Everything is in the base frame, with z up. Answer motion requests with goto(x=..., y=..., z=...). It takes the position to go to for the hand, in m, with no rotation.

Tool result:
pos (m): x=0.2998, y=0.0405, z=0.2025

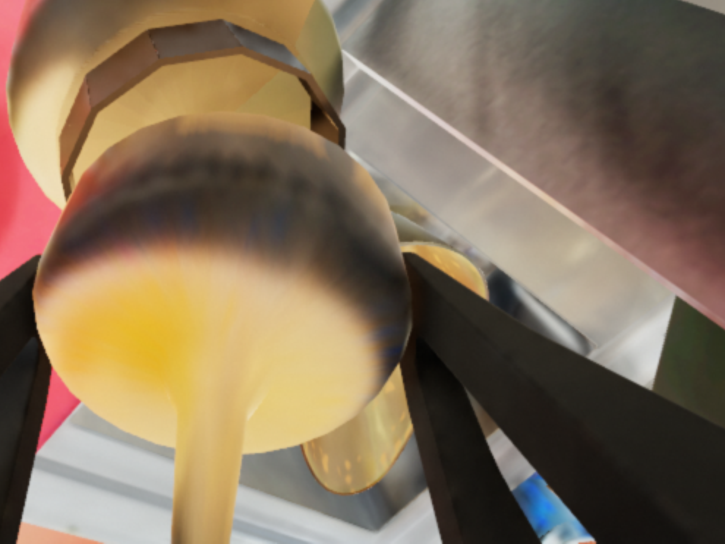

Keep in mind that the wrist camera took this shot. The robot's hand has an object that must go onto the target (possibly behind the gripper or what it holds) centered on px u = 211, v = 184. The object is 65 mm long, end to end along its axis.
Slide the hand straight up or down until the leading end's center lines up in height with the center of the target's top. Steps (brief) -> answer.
Now at x=0.2998, y=0.0405, z=0.2025
Move by x=0.0000, y=0.0000, z=-0.0101
x: 0.2998 + 0.0000 = 0.2998
y: 0.0405 + 0.0000 = 0.0405
z: 0.2025 - 0.0101 = 0.1924
Answer: goto(x=0.2998, y=0.0405, z=0.1924)
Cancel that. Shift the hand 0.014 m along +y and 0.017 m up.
goto(x=0.2998, y=0.0545, z=0.2195)
